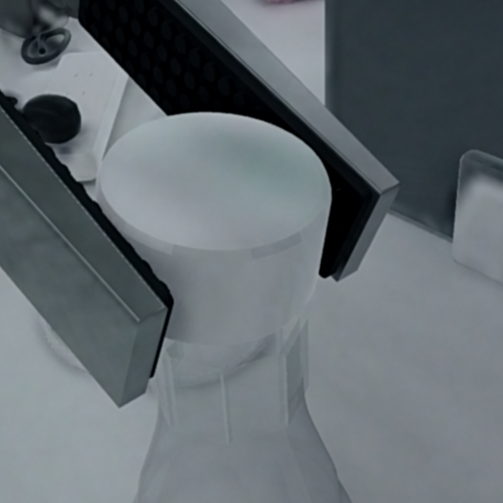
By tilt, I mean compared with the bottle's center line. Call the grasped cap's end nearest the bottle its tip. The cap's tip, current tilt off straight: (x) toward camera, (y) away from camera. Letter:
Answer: y
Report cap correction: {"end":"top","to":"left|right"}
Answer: {"end":"top","to":"left"}
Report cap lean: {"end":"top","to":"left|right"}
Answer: {"end":"top","to":"right"}
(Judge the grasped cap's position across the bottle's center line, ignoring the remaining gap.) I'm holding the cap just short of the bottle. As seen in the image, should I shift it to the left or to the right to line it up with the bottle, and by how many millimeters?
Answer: To the right, 2.1 mm
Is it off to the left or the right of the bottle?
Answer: left
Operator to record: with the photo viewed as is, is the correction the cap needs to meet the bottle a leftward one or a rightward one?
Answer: Rightward
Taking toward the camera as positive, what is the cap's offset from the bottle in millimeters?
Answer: 7.7 mm
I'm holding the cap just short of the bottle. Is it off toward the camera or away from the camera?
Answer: It's off toward the camera.
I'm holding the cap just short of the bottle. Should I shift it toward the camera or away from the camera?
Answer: I should shift it away from the camera.
